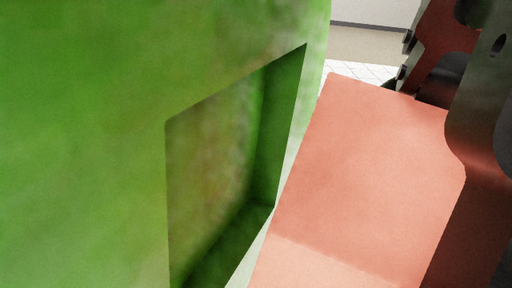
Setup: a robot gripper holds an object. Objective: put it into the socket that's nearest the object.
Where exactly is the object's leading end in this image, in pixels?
[275, 216]
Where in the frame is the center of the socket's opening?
[247, 187]
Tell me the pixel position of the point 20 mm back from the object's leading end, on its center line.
[339, 241]
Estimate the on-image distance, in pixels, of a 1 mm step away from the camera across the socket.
1.0
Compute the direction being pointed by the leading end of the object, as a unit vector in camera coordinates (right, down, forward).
[-0.93, -0.34, 0.15]
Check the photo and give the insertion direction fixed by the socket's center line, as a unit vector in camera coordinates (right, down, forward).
[-0.90, -0.31, 0.31]
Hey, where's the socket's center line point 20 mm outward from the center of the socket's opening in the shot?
[311, 212]
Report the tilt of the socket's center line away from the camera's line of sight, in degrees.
73
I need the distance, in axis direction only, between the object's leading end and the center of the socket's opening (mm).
10.0
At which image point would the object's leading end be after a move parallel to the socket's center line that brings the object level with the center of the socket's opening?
[246, 204]
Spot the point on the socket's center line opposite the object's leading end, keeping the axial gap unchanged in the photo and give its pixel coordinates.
[278, 199]
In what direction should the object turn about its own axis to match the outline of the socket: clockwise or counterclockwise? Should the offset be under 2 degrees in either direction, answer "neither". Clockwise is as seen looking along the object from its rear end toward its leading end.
clockwise
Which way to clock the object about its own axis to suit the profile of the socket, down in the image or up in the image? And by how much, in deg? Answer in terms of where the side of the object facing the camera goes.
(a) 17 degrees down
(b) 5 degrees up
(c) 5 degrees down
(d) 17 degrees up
b
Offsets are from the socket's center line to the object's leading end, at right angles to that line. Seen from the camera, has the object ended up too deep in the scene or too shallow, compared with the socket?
Too deep
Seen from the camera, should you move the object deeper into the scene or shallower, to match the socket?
Shallower
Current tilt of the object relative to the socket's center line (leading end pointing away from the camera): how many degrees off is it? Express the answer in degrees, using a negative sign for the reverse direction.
-9
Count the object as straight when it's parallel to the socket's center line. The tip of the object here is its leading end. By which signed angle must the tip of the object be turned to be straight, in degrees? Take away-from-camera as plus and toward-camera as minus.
+9°
